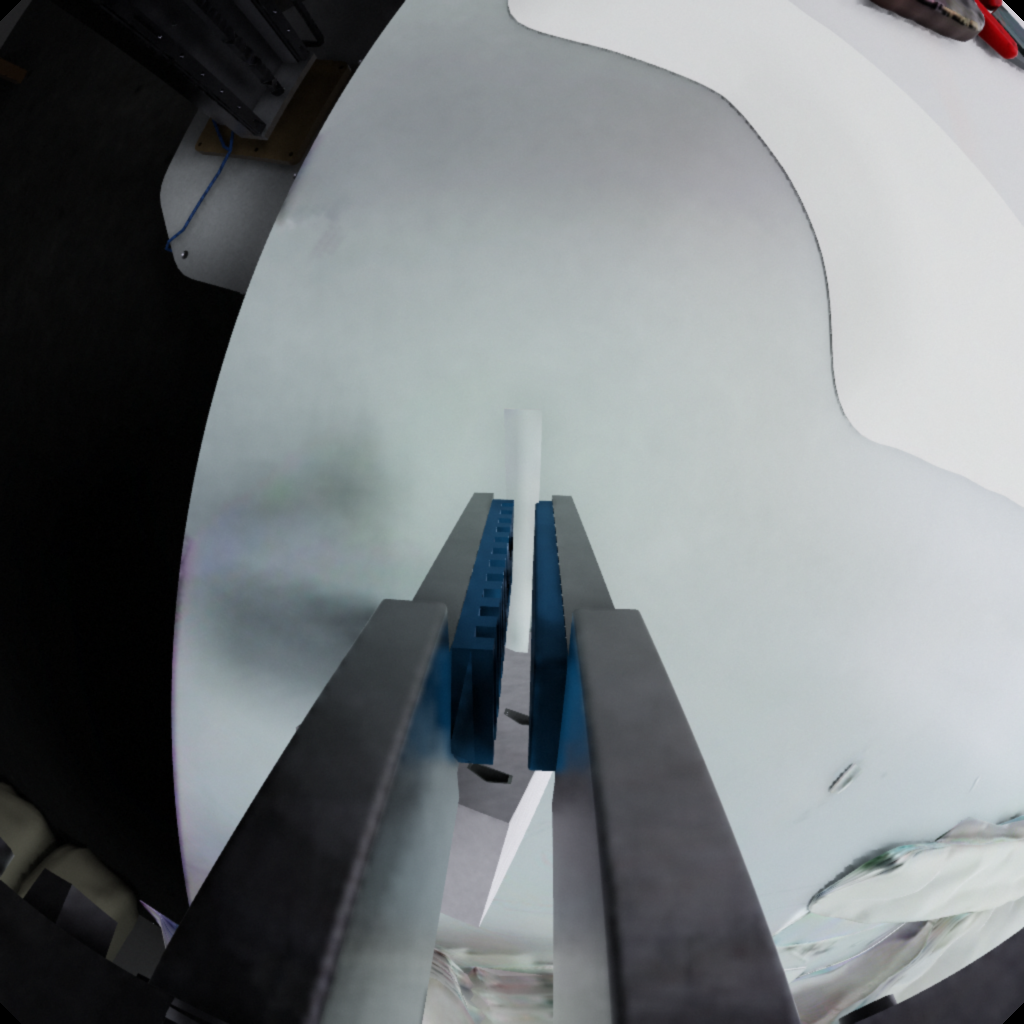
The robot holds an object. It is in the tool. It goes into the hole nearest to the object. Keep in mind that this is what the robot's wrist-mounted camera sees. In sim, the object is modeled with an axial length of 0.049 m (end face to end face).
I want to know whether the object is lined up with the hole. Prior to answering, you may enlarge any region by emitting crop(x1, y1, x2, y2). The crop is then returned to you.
crop(350, 490, 660, 800)
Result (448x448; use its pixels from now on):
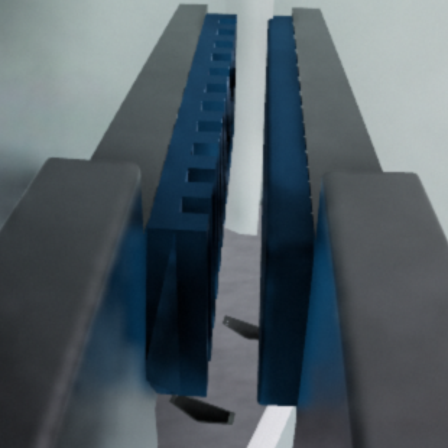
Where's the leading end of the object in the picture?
(240, 231)
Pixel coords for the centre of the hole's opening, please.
(248, 331)
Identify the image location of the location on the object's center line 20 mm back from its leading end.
(243, 104)
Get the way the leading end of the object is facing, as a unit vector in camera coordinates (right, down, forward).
[-0.02, 0.94, 0.33]
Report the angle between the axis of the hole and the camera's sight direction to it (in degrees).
53
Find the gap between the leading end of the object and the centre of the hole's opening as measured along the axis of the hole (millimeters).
16
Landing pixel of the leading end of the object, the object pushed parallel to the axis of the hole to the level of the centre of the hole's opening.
(221, 319)
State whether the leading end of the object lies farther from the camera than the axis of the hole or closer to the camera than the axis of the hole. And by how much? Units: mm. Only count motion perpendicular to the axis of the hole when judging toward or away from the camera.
2 mm farther
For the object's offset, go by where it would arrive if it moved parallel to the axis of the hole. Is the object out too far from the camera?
Yes
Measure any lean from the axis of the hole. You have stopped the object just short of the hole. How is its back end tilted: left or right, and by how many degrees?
Left, 8°
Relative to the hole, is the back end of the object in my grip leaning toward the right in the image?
No
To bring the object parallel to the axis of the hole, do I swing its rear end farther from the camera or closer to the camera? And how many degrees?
7° farther
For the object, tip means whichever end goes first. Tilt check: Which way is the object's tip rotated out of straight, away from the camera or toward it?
The tip is rotated 7° away from the camera.
